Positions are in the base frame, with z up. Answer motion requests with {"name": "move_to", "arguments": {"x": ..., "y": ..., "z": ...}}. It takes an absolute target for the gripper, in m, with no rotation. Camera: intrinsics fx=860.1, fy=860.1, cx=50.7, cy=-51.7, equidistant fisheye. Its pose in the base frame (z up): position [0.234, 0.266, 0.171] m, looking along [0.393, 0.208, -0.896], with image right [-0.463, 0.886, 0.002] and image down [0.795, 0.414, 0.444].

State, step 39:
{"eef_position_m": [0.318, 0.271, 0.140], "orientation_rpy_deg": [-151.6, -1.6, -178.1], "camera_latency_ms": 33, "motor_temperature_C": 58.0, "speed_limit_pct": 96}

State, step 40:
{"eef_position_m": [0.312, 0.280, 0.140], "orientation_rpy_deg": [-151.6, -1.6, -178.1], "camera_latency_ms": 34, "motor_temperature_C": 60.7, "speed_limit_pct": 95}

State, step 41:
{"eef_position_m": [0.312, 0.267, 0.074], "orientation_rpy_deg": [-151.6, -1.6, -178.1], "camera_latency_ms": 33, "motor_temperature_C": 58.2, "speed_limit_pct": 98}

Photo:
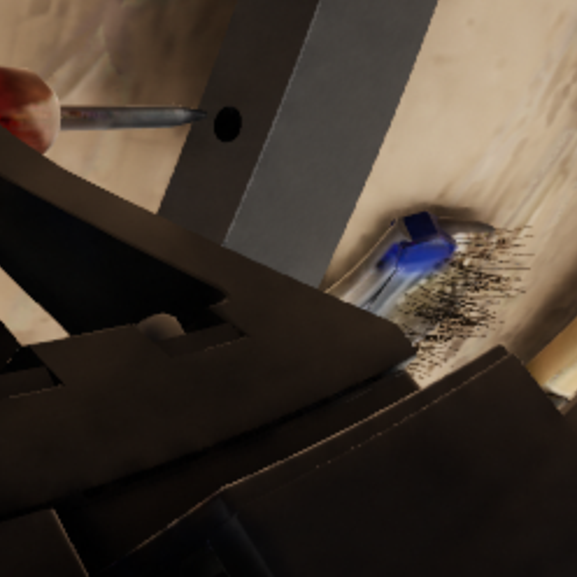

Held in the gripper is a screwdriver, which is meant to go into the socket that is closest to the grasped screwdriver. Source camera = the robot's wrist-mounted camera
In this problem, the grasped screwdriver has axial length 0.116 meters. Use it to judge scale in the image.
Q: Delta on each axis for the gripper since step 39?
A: [-0.006, -0.004, -0.066]
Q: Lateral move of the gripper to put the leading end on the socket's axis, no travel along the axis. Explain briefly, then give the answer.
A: Now at [0.312, 0.267, 0.074]
Move by [-0.001, 0.002, 0.003]
x: 0.312 - 0.001 = 0.311
y: 0.267 + 0.002 = 0.269
z: 0.074 + 0.003 = 0.077
=> {"name": "move_to", "arguments": {"x": 0.311, "y": 0.269, "z": 0.077}}
